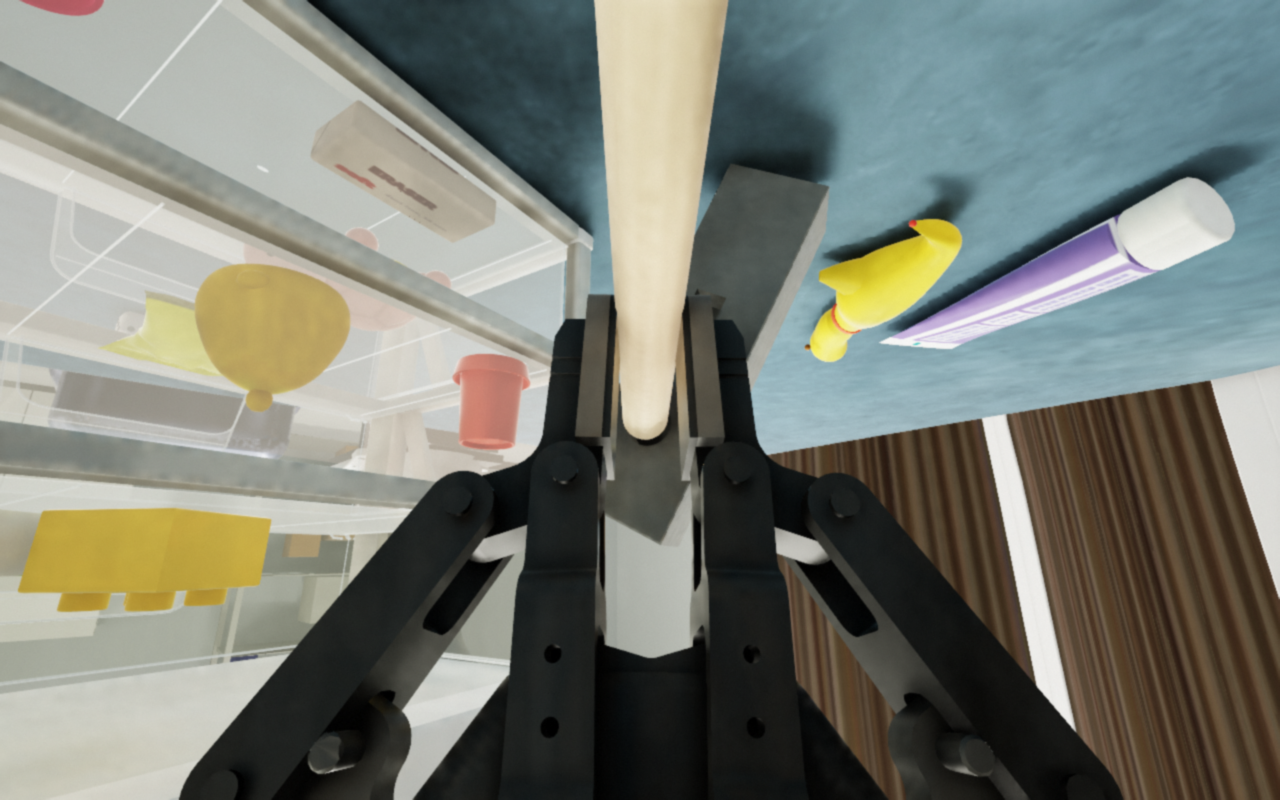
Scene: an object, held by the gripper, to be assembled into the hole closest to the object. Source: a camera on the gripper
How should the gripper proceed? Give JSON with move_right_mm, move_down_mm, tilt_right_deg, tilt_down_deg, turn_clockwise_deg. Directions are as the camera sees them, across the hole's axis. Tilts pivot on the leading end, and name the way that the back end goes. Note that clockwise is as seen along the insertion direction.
{"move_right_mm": 0.0, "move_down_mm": -0.2, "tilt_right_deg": -16, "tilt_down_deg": 7, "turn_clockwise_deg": 0}
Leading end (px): (645, 420)
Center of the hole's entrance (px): (648, 422)
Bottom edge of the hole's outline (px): (648, 445)
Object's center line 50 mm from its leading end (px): (647, 349)
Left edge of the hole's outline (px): (625, 424)
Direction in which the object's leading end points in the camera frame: [0.00, 0.40, 0.92]
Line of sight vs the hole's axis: 20°
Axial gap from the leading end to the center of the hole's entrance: 4 mm
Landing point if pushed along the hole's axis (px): (648, 423)
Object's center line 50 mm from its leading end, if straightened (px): (594, 373)
